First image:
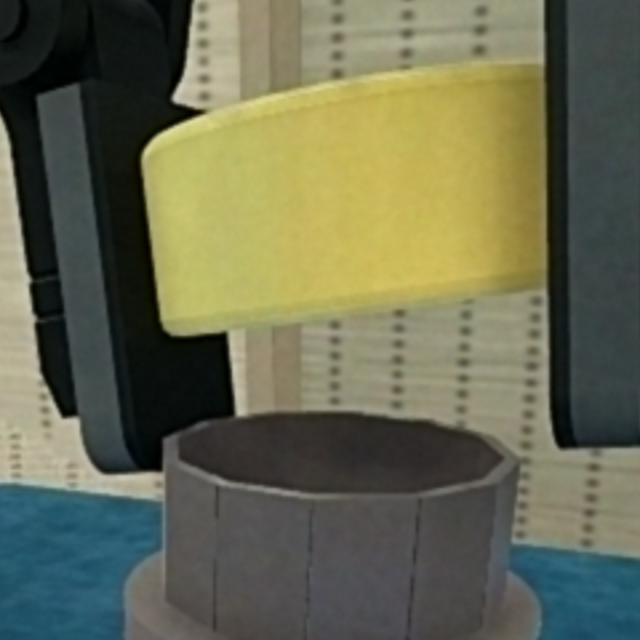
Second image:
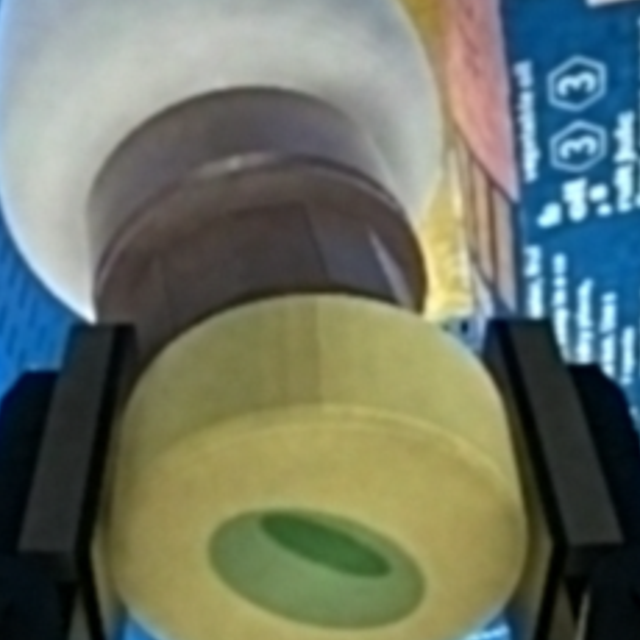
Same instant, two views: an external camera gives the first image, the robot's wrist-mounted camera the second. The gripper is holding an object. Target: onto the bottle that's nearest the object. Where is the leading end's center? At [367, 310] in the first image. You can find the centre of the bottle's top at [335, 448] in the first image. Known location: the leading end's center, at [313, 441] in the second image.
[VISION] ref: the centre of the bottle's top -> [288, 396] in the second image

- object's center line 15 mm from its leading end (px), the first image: [354, 148]
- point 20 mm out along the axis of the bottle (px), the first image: [347, 234]
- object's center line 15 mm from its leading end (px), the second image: [317, 549]
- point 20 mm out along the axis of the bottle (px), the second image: [325, 530]
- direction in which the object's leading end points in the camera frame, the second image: [0.02, -0.67, 0.75]
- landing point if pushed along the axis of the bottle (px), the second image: [290, 360]
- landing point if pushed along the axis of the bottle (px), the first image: [358, 436]
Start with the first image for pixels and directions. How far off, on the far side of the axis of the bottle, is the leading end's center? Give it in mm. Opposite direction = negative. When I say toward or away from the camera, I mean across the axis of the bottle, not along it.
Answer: 5.3
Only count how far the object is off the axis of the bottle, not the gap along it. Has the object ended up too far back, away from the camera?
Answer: Yes
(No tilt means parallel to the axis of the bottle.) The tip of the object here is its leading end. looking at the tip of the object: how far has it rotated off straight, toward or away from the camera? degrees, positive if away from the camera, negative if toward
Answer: -7°
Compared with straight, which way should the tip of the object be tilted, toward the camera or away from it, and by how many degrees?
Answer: Away from the camera, 7°
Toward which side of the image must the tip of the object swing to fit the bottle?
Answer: Left
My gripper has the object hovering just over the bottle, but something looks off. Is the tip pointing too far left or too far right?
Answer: Too far right.
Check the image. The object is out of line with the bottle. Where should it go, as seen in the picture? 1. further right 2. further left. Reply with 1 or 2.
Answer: 2
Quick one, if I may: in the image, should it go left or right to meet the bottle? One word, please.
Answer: left
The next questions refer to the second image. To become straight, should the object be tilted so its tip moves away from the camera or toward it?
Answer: It should be tilted so its tip moves toward the camera.
